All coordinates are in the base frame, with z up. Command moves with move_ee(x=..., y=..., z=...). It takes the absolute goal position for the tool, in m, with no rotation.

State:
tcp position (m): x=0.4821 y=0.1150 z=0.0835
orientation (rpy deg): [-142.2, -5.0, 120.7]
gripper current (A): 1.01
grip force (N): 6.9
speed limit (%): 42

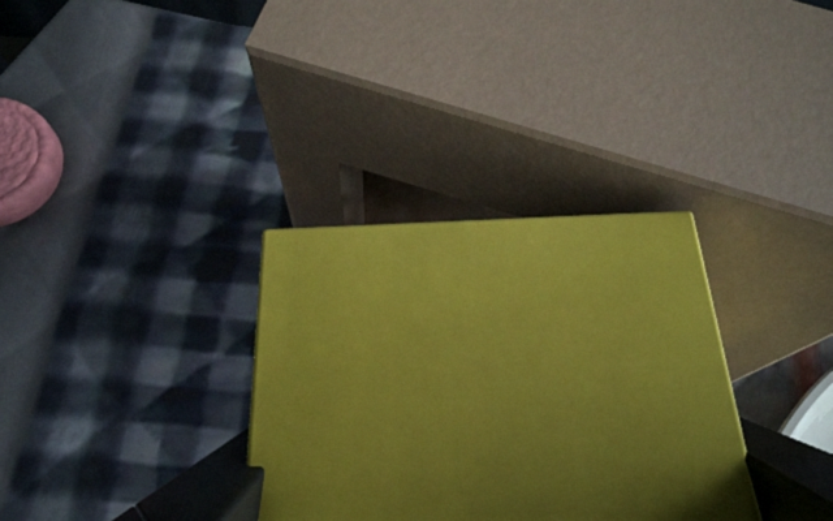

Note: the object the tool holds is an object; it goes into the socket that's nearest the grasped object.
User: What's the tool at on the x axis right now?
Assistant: 0.4821 m

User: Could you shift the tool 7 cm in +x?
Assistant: move_ee(x=0.5521, y=0.1150, z=0.0835)
